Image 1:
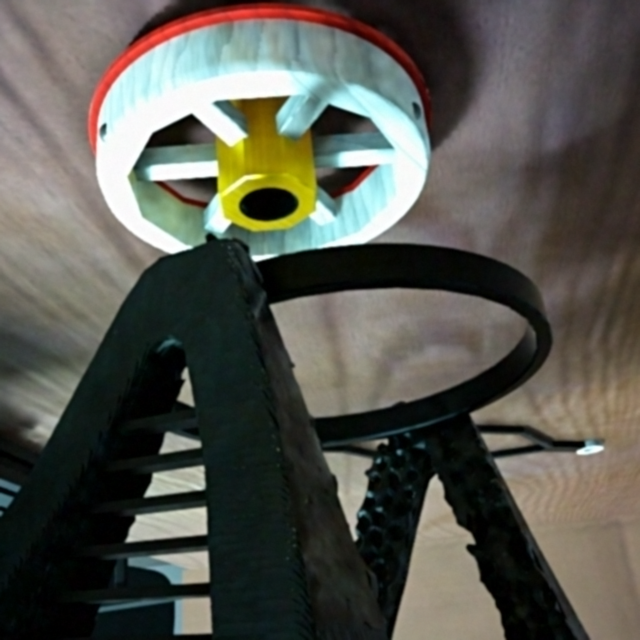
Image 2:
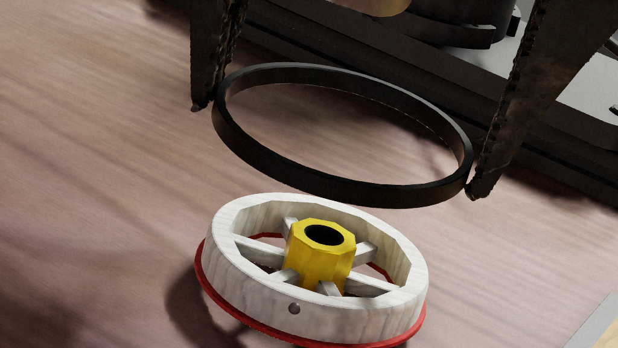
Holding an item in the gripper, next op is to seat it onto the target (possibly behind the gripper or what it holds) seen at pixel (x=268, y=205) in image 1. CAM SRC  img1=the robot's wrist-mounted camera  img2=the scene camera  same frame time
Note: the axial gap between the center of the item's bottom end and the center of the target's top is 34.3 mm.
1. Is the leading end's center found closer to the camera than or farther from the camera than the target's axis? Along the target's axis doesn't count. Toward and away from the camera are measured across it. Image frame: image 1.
closer
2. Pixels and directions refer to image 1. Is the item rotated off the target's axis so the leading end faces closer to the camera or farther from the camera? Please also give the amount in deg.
1° farther
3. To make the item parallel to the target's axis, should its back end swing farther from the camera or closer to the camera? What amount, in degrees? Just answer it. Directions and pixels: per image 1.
1° farther
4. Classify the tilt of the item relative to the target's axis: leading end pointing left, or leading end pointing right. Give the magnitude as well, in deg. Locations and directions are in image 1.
1° left
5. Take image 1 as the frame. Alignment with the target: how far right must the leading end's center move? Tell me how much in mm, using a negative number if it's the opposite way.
-10
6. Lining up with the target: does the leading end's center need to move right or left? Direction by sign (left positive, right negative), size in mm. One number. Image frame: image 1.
+10
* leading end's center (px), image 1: [337, 352]
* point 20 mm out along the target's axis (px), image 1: [275, 294]
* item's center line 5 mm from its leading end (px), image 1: [340, 379]
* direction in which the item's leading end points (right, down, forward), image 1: [-0.11, -0.89, 0.44]
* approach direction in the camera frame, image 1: [-0.09, -0.90, 0.43]
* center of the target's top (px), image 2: [324, 234]
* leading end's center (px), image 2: [340, 140]
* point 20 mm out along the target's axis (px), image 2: [341, 173]
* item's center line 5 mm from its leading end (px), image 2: [345, 124]
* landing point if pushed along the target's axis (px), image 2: [310, 248]
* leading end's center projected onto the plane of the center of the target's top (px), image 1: [318, 190]
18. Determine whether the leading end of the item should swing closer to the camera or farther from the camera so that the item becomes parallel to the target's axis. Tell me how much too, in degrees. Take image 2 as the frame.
1° closer
